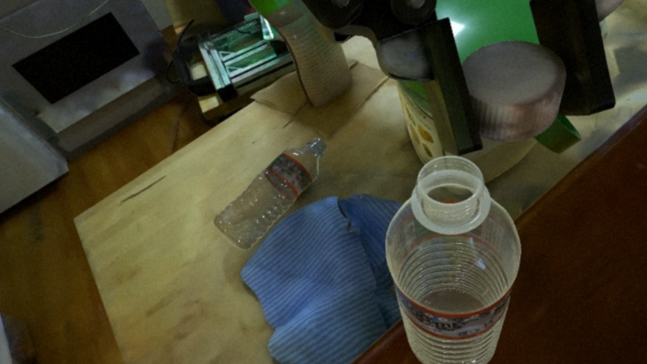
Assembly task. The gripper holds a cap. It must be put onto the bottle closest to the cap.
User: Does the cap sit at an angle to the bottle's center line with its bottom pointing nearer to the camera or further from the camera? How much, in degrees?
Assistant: 1° further
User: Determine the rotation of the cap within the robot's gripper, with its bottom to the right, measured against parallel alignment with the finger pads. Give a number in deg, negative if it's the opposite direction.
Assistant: -1
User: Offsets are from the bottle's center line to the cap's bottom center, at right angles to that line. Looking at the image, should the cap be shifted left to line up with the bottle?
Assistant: Yes
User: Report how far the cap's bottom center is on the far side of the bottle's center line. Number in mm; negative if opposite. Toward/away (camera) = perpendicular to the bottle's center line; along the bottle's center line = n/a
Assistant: 5.7
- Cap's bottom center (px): (505, 107)
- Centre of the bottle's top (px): (449, 180)
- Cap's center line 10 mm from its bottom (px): (509, 83)
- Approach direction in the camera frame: [0.21, 0.59, 0.78]
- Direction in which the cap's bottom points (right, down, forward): [0.21, 0.57, 0.79]
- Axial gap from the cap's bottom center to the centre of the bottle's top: 34.0 mm
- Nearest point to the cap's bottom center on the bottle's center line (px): (449, 118)
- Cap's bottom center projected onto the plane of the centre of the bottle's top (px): (496, 171)
